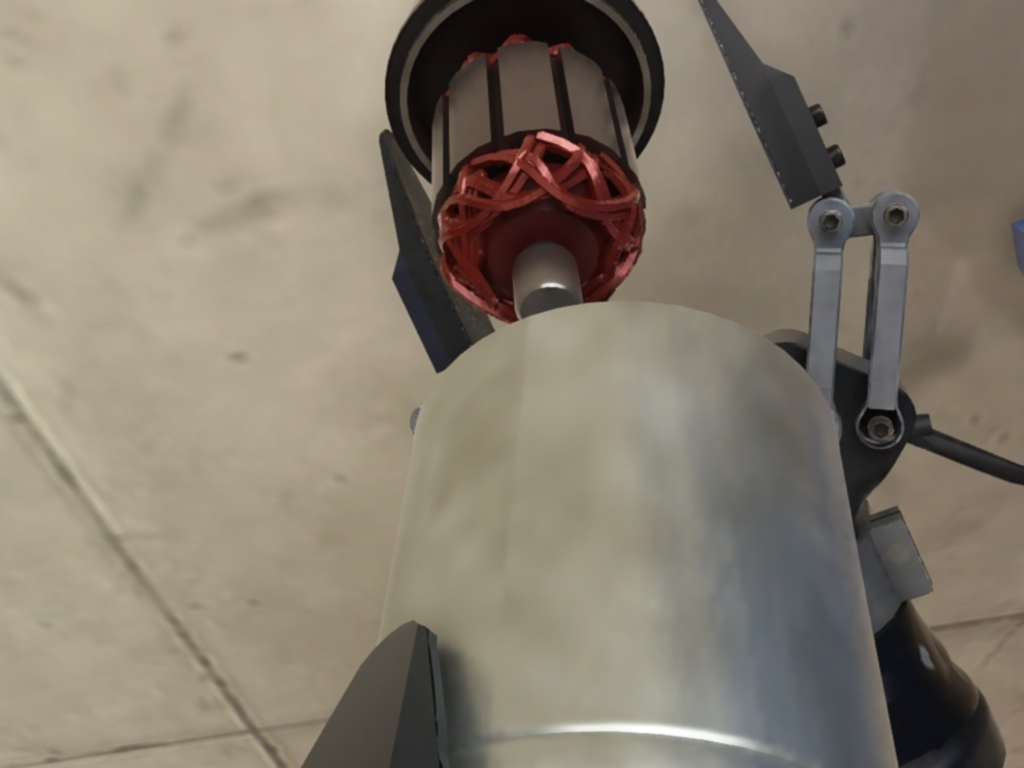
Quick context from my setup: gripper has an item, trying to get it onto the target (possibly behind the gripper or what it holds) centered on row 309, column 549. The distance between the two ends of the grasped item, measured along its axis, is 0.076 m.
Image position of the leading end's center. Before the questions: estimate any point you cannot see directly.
(622, 462)
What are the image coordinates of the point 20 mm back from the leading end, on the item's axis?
(621, 577)
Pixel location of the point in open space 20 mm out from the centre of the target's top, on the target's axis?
(559, 391)
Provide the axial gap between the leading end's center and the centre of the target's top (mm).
39.2
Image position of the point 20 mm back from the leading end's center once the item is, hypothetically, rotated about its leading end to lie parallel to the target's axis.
(640, 577)
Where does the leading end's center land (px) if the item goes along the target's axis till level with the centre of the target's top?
(594, 289)
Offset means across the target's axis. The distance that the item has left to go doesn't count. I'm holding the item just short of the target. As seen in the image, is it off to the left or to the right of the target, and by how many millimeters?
To the right, 7.8 mm
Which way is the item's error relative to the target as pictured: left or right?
Right
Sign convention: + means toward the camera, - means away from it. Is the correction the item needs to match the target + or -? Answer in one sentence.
The correction is -.
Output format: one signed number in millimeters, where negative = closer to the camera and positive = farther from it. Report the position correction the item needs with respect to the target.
2.9
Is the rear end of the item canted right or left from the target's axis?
Left
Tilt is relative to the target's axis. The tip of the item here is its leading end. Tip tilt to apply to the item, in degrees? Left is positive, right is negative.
+7°
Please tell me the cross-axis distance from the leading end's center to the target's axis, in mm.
8.3
